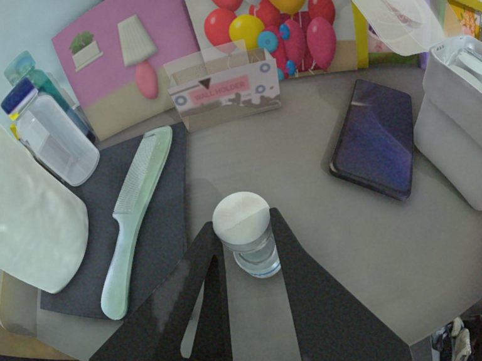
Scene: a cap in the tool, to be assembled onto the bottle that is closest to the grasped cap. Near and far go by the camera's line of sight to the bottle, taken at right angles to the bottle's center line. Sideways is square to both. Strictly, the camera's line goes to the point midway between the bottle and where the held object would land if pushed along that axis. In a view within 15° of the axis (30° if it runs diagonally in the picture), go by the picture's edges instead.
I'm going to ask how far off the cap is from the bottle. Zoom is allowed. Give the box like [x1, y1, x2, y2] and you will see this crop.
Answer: [180, 170, 290, 280]
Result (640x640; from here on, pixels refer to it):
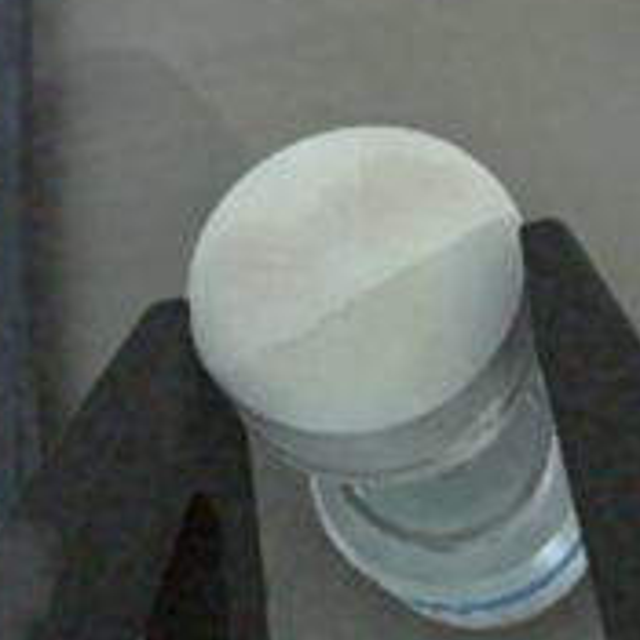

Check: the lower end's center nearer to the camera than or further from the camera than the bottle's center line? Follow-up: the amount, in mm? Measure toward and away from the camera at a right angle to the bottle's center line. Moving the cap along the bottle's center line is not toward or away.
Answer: Further, 6.2 mm

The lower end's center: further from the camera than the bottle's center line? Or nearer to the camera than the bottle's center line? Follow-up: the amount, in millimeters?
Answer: Further, 6.2 mm

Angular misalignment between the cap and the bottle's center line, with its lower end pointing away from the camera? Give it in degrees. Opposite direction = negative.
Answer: -4

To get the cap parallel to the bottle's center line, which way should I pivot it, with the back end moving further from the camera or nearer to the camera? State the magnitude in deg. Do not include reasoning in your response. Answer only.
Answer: Nearer, 4°
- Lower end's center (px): (382, 331)
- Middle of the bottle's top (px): (439, 436)
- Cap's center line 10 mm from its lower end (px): (356, 281)
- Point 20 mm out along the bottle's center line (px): (402, 372)
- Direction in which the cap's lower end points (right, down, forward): [0.22, 0.58, 0.79]
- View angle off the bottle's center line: 17°
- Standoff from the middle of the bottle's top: 14.4 mm
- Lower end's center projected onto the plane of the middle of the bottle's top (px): (410, 381)
